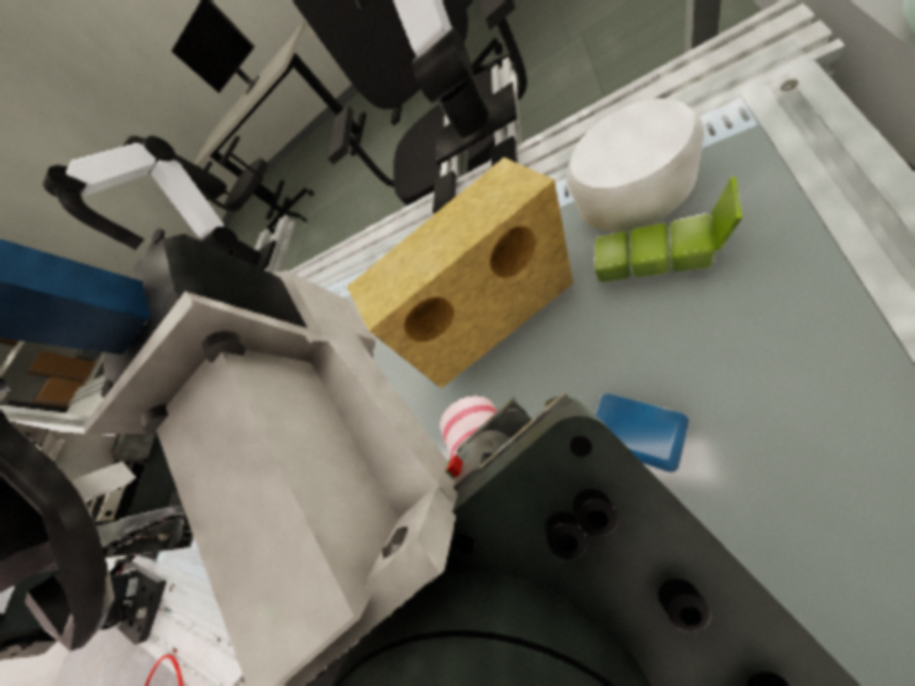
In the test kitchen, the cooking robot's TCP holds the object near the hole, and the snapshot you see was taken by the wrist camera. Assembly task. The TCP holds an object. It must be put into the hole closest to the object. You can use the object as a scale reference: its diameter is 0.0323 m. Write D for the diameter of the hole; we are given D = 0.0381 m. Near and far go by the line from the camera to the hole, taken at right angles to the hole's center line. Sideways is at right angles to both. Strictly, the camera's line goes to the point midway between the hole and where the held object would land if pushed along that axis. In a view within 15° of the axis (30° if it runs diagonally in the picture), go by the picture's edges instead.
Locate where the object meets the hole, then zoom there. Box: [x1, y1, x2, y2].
[320, 220, 570, 470]
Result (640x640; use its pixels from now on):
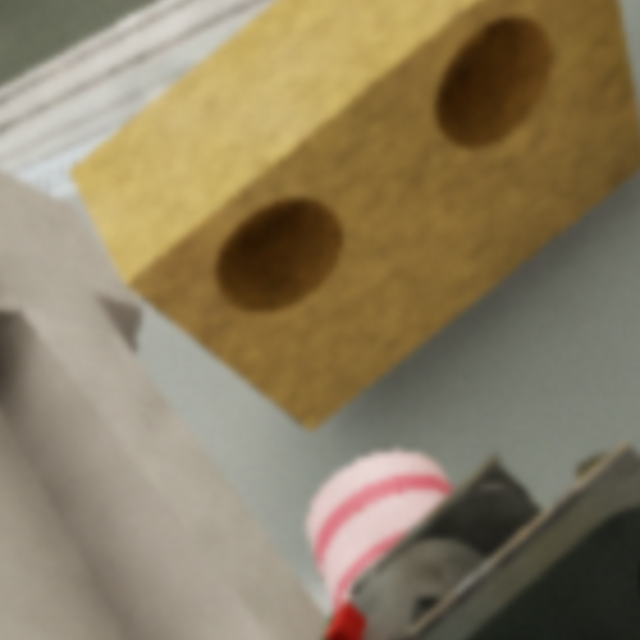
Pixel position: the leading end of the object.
[375, 502]
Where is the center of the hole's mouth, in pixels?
[281, 258]
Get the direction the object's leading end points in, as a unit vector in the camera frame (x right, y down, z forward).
[-0.31, -0.52, 0.79]
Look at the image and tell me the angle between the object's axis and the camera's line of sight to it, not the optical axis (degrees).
50
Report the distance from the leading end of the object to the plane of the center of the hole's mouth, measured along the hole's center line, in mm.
75
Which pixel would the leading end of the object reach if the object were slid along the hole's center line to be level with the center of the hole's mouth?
[241, 294]
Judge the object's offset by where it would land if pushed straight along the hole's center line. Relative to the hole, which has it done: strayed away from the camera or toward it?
away
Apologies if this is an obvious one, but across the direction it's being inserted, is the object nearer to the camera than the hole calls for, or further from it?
further
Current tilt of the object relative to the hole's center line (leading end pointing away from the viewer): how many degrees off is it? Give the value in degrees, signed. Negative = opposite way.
14
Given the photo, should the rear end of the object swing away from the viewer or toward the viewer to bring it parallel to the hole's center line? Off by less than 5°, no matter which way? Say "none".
Away
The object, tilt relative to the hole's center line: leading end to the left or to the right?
Right
